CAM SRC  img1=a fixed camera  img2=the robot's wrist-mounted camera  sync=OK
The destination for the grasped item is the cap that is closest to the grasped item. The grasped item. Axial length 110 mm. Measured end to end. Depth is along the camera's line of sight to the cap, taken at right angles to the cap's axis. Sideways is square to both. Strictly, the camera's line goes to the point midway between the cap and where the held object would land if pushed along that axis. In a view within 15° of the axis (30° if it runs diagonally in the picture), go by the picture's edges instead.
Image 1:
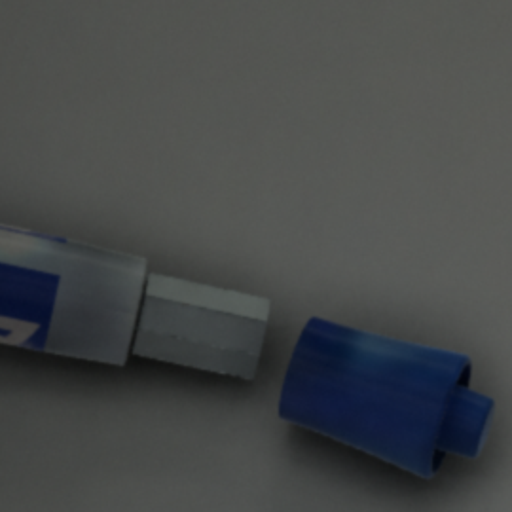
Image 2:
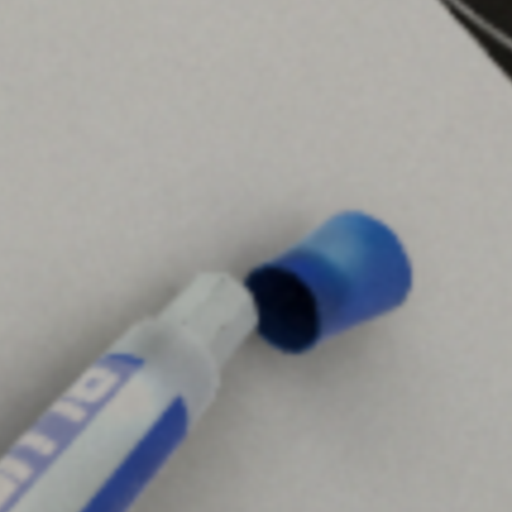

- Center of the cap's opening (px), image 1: (297, 367)
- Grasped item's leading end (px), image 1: (260, 339)
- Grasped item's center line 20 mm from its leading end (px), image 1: (127, 310)
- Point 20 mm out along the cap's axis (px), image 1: (169, 325)
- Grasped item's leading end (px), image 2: (221, 306)
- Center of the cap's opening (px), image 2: (281, 308)
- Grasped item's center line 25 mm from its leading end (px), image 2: (152, 384)
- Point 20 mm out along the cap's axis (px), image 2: (202, 353)
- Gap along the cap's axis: 7.6 mm
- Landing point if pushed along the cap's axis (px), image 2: (250, 290)
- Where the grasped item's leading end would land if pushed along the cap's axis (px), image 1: (309, 355)
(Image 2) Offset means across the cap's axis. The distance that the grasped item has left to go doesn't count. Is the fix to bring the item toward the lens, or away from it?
Toward the lens, 4.0 mm.
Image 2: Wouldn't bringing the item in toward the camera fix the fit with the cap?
Yes
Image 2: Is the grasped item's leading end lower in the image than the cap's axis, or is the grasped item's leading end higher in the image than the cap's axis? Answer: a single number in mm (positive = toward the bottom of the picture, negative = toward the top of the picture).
-5.0
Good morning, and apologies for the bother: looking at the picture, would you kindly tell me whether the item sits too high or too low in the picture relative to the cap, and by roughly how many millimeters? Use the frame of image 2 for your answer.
Too high, by 5.0 mm
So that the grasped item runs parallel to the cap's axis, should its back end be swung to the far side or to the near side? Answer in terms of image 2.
Far side
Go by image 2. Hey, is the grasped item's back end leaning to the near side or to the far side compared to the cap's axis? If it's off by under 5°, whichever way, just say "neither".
Near side
